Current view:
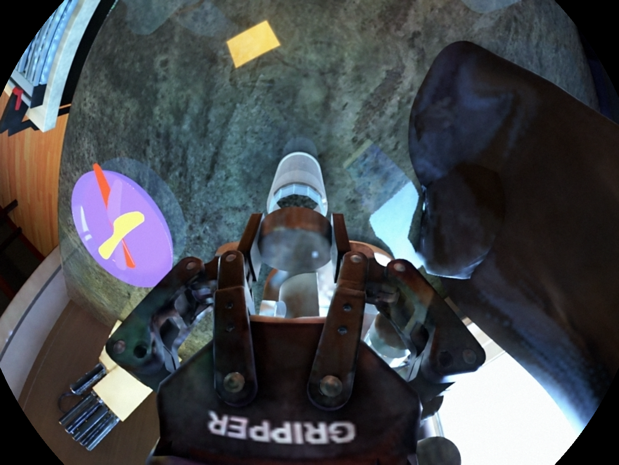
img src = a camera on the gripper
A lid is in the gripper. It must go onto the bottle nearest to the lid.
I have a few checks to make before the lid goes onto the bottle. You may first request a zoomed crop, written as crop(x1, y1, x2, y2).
crop(230, 170, 350, 290)
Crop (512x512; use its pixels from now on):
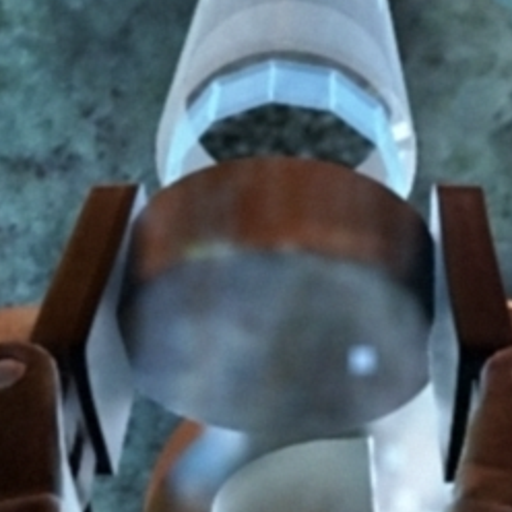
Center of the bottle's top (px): [283, 205]
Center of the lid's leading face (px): [281, 264]
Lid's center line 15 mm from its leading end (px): [276, 355]
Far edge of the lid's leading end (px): [277, 351]
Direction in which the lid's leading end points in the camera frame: [0.00, -0.78, 0.63]
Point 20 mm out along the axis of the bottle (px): [279, 281]
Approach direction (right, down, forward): [-0.02, -0.56, 0.83]
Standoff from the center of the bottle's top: 15.3 mm
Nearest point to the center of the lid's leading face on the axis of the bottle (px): [280, 261]
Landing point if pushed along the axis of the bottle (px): [284, 207]
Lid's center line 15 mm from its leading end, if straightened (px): [278, 331]

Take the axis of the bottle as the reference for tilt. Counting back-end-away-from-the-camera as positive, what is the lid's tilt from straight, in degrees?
17 degrees

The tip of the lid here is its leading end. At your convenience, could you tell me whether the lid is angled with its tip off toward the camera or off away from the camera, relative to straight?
Toward

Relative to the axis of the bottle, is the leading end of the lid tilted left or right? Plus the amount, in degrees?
0°
